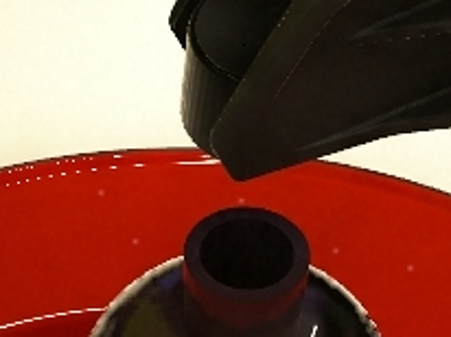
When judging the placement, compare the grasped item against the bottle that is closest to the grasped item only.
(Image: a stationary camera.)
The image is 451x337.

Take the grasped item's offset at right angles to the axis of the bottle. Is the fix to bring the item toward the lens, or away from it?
Toward the lens, 8.6 mm.

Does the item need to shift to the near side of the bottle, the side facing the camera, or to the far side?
near

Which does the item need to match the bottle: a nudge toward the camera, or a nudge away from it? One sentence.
It needs a nudge toward the camera.
